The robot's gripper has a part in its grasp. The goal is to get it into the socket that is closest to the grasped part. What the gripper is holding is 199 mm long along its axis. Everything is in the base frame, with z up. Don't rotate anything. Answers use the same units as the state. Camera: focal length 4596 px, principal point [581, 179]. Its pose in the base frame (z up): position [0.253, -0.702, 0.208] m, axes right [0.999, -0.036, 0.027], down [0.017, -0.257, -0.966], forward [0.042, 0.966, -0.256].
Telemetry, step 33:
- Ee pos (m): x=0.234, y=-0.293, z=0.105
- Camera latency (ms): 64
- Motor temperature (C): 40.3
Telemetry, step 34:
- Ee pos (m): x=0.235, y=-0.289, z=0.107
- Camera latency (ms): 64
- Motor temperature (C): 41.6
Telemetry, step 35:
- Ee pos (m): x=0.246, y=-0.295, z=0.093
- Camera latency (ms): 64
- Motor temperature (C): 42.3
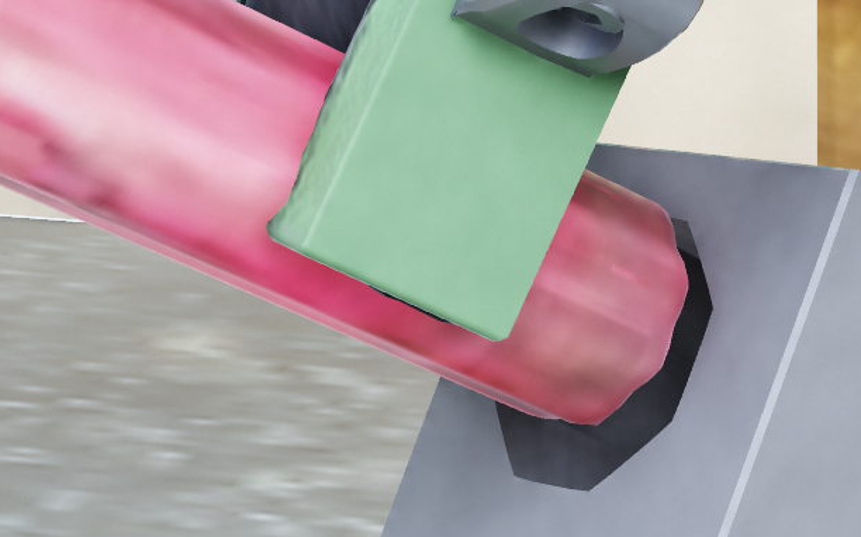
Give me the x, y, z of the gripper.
x=0.246, y=-0.295, z=0.093

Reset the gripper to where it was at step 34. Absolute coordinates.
x=0.235, y=-0.289, z=0.107

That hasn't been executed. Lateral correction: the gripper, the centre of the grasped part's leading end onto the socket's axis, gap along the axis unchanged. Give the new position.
x=0.243, y=-0.293, z=0.090
